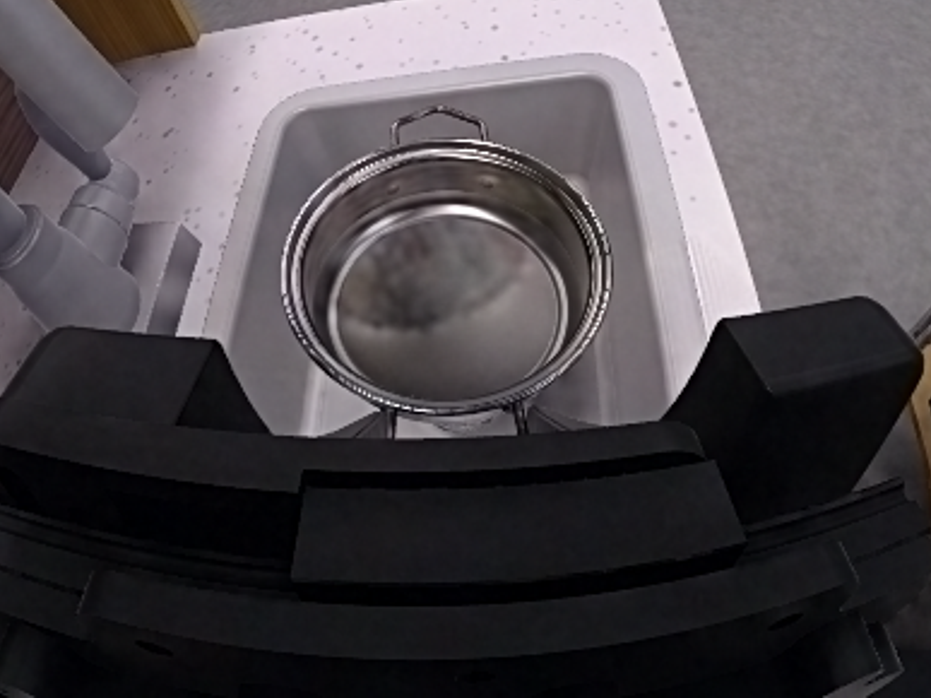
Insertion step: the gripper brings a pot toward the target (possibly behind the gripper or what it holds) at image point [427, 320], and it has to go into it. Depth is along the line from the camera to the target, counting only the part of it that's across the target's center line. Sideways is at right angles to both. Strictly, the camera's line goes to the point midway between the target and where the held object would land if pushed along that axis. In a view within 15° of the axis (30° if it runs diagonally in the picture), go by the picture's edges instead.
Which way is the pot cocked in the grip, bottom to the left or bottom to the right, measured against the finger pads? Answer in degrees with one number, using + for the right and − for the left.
0
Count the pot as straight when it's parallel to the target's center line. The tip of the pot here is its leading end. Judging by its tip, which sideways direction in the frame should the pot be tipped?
Right
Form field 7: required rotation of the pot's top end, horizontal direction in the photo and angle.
Left, 10°
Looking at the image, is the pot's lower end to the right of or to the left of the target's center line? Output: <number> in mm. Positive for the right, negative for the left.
8.4
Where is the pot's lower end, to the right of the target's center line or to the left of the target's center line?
right
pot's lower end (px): [447, 306]
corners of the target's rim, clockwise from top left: [283, 108], [607, 66], [696, 657], [172, 628]
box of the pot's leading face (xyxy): [325, 211, 569, 419]
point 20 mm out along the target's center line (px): [413, 294]
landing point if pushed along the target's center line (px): [452, 316]
